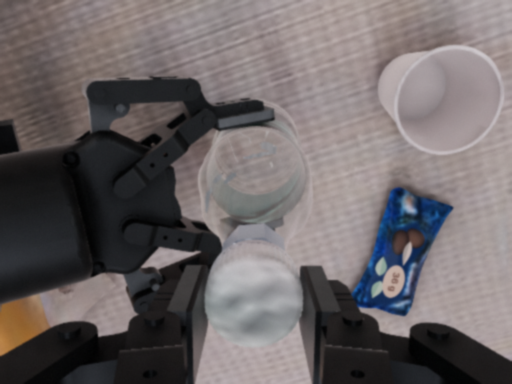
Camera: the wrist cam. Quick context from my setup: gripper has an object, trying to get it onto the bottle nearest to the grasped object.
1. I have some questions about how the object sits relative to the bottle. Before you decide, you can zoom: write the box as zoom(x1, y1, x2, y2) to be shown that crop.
zoom(160, 210, 310, 360)
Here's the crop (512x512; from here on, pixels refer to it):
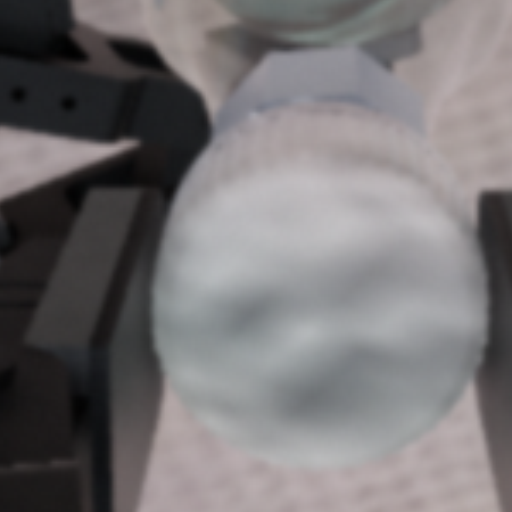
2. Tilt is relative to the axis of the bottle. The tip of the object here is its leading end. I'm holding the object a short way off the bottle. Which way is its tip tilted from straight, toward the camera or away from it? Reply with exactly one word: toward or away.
away
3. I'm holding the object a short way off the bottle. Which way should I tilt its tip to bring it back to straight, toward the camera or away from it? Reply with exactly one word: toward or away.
toward
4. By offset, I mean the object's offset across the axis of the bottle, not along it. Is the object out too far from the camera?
No
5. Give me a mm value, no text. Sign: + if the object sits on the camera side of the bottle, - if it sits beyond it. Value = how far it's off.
2.2
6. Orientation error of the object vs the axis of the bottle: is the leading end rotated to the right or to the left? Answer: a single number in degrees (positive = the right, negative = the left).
-0.5
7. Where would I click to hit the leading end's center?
[320, 248]
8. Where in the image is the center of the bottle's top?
[320, 196]
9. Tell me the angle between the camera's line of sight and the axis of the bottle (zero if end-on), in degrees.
28.6°
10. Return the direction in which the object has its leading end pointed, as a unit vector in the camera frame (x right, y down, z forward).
[0.00, -0.19, 0.98]
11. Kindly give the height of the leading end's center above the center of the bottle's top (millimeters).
15.0 mm
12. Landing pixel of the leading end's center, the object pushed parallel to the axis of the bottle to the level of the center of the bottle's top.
[322, 178]
